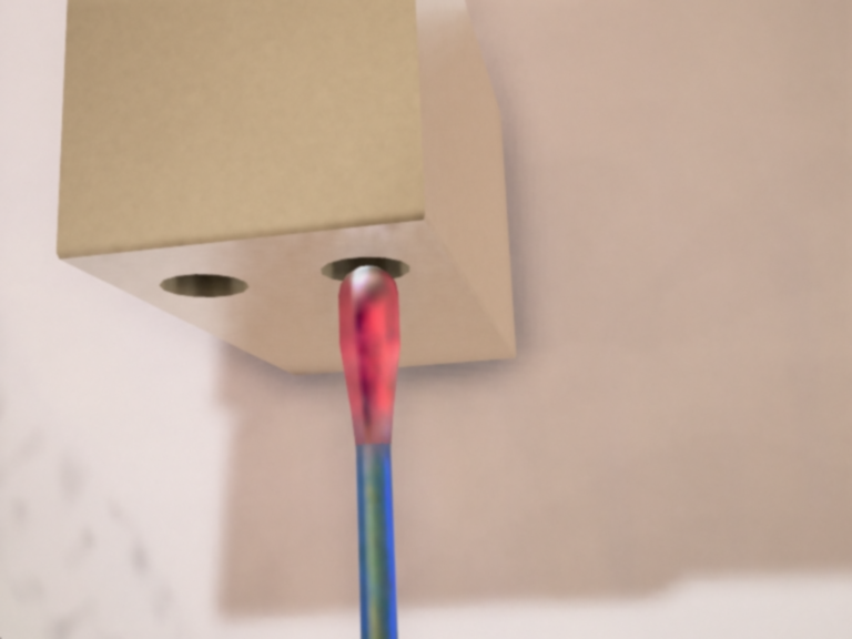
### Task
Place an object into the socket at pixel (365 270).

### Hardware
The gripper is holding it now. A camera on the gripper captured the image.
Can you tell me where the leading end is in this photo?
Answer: (367, 266)
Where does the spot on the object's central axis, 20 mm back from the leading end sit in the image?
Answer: (374, 469)
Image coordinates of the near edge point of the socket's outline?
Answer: (365, 257)
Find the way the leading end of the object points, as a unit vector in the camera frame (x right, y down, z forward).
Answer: [-0.04, -0.98, 0.22]
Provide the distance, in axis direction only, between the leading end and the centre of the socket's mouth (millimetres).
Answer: 2
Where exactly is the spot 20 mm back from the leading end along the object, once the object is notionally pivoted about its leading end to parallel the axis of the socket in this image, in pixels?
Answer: (373, 469)
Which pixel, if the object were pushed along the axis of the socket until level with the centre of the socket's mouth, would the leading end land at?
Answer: (367, 246)
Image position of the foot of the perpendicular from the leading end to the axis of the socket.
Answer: (366, 288)
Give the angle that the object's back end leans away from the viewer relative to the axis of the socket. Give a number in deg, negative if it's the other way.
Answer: 1
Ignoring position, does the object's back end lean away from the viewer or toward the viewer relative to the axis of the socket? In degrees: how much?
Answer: 1 degree away
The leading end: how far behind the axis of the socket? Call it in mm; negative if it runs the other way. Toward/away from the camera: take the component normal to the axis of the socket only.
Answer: -8
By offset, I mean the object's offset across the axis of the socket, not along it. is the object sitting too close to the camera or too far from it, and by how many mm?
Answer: too close to the camera, 8 mm
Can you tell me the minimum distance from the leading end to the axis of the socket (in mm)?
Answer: 8
